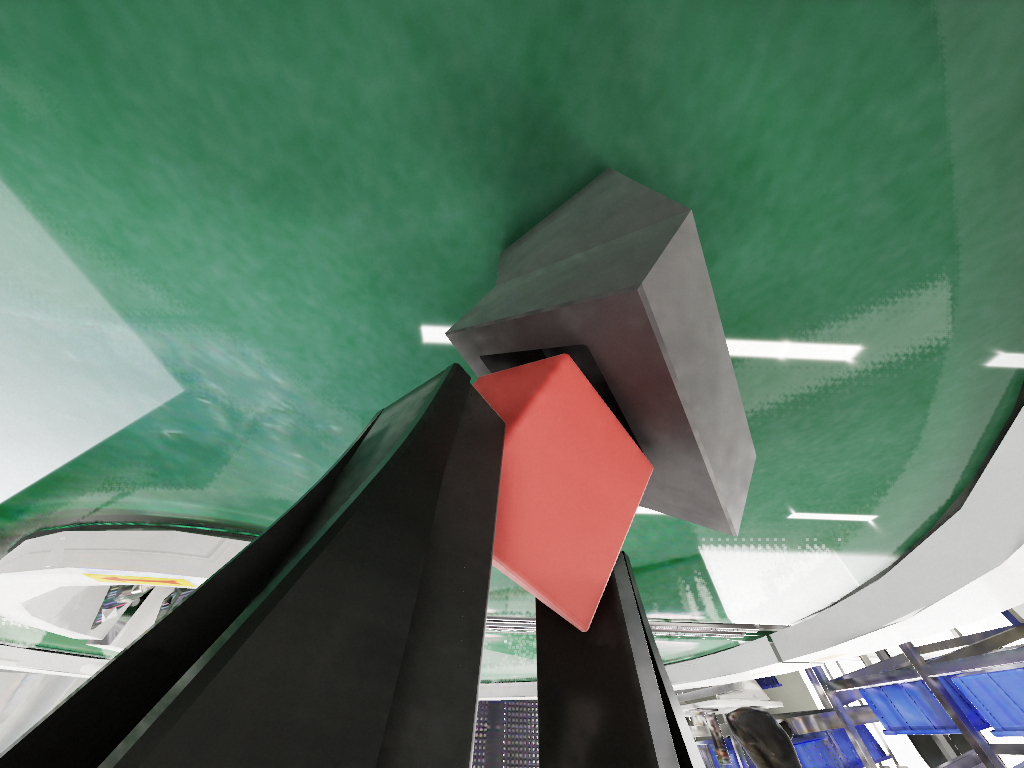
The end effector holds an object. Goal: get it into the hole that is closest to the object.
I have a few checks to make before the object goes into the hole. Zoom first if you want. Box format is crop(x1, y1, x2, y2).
crop(400, 210, 770, 580)
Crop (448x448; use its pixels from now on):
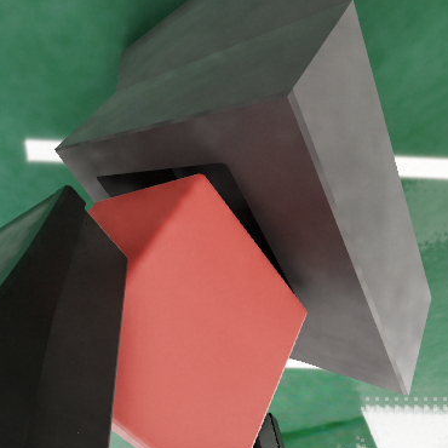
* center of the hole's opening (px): (190, 236)
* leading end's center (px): (191, 249)
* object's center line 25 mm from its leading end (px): (123, 354)
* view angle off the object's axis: 62°
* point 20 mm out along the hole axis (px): (139, 310)
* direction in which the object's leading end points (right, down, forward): [0.55, -0.69, 0.47]
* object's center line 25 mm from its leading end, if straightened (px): (122, 353)
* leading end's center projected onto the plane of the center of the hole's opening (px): (199, 237)

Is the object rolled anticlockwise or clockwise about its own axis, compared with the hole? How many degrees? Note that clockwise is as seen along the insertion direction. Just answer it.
anticlockwise, 9°

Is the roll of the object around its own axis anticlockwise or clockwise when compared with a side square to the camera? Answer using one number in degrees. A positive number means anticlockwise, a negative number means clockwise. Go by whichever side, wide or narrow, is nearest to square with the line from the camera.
-33

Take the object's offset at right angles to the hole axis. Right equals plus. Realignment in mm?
-1.8 mm

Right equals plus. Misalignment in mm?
1.8 mm

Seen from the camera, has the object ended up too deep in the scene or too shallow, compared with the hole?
Too shallow

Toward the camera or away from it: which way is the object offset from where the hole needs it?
Toward

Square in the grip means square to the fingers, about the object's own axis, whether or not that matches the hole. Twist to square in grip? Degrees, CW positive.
+5°
